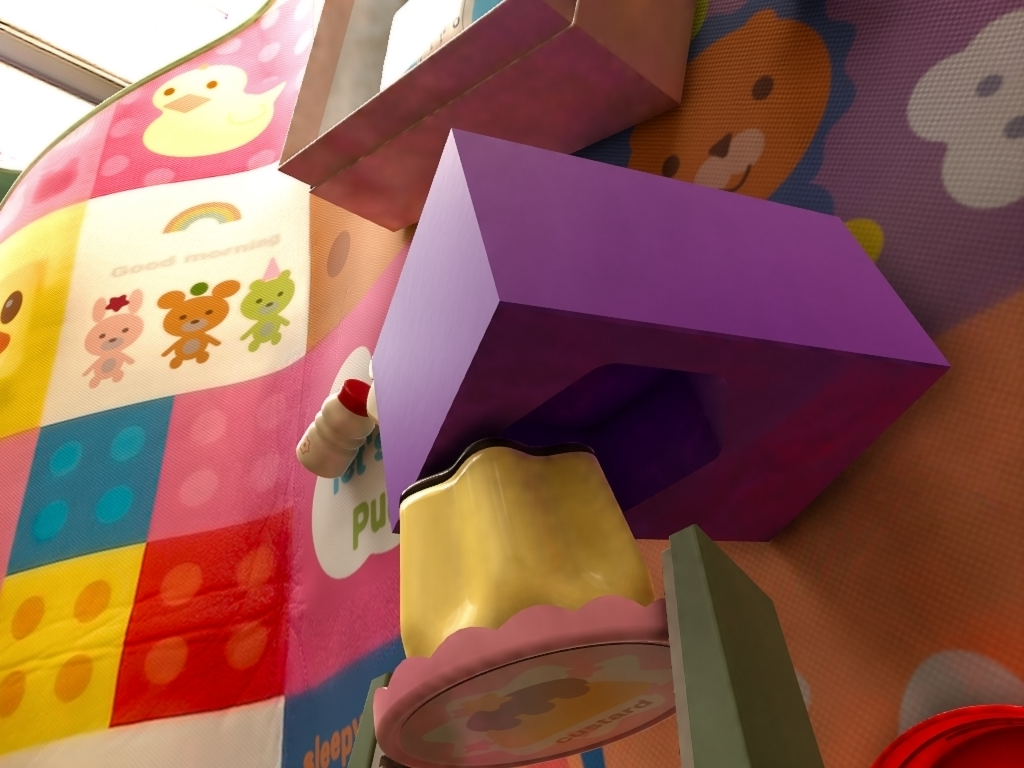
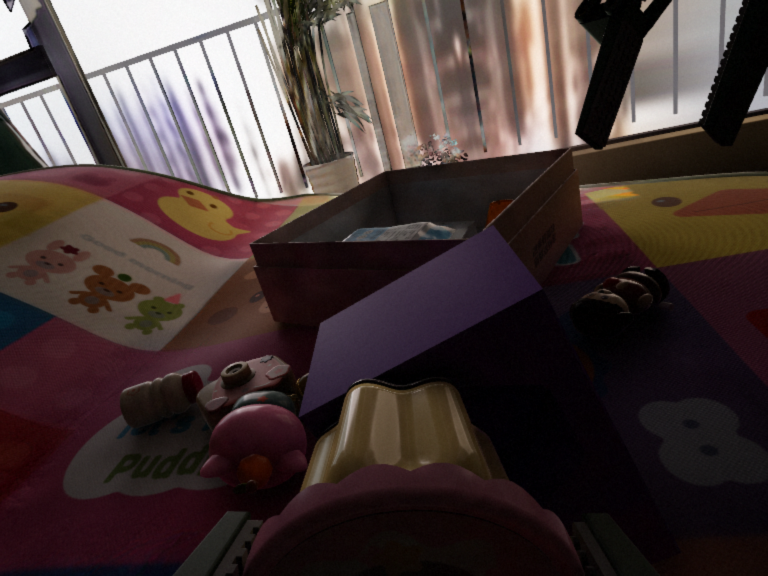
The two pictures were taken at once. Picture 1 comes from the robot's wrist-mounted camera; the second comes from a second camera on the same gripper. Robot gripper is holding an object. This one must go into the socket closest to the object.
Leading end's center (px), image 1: (502, 493)
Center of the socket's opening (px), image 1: (613, 447)
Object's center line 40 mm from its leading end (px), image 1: (549, 696)
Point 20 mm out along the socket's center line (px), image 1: (644, 535)
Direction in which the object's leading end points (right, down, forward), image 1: [-0.20, -0.75, 0.63]
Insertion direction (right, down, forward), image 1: [-0.20, -0.74, 0.64]
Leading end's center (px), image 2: (402, 438)
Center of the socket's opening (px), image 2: (485, 459)
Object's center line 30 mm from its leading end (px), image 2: (409, 551)
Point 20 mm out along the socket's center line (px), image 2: (504, 526)
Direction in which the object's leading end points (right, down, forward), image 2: [0.00, -0.42, 0.91]
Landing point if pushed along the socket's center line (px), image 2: (402, 431)
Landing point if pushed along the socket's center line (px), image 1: (500, 483)
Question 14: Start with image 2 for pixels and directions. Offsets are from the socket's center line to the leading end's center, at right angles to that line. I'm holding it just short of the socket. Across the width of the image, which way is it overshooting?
To the left.
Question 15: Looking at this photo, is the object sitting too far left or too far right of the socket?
It's sitting too far left.
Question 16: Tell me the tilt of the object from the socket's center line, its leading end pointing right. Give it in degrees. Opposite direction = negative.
1
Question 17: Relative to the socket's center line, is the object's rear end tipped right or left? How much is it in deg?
Left, 1 degree
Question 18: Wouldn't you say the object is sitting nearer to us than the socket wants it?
Yes
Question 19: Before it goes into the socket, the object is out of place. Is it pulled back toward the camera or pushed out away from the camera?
Pulled back
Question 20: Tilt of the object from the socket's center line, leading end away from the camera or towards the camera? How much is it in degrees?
Towards, 1 degree
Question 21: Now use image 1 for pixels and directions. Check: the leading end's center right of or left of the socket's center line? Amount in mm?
Left, 23.3 mm
